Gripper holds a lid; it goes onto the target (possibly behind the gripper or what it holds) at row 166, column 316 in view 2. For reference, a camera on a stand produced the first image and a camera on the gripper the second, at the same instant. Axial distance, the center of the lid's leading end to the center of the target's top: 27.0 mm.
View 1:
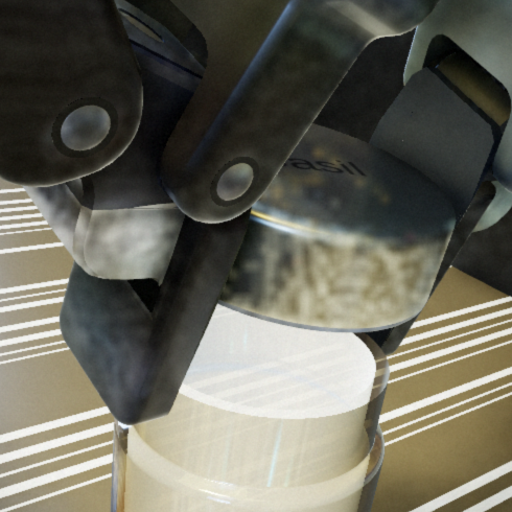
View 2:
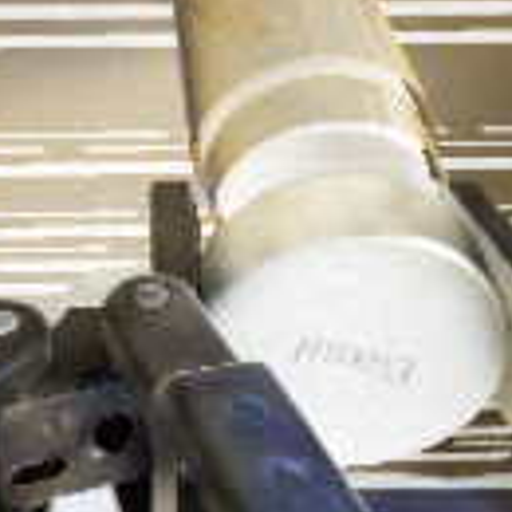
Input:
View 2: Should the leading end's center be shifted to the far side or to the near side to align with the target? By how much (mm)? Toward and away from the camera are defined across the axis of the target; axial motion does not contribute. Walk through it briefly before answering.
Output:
View 2: leading end at (335, 289), target at (316, 166)
View 1: leading end at (285, 254), target at (255, 414)
Let g be the gap along the axis, d the offset away from view 2's camera, and s the offset to the right in view 2
s ≈ -2.4 mm
In view 2 it looks 18.5 mm out along the axis: 0.68 g + 0.73 d + 0.01 s = 18.5
In view 1 it looks 1.0 mm across the axis (right is positive): -0.87 d - 0.49 s = 1.0
Solving: g = 27.0 mm, d = 0.2 mm
So: near side, 0.2 mm

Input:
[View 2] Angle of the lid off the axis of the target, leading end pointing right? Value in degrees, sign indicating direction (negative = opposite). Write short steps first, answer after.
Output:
Leading end at (335, 289)
10 mm back along its center line: (348, 339)
If it were straight, that would be at (350, 344)
The difference has a component of 0.5 px left
At about 7.05 px/mm, that's 0.5 / 7.05 = 0.1 mm
Its rear end leans asin(0.1 / 10) = 1° that way, so its leading end points right
So: 1

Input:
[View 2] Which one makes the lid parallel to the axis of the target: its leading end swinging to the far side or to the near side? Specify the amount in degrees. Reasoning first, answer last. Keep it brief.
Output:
If it were straight, the lid would be seen about 50° from end-on
It's seen about 44° from end-on
Its rear end leans 50 - 44 = 6° to the near side, so its leading end points to the far side
So: near side, 6°
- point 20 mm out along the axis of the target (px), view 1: (271, 302)
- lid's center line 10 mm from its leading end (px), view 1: (301, 190)
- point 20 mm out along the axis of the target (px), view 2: (340, 250)
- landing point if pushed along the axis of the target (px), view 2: (303, 170)
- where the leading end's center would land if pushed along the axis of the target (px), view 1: (262, 408)

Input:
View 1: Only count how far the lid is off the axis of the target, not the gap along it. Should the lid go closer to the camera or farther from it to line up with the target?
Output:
Closer

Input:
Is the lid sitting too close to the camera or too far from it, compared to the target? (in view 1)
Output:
Too far
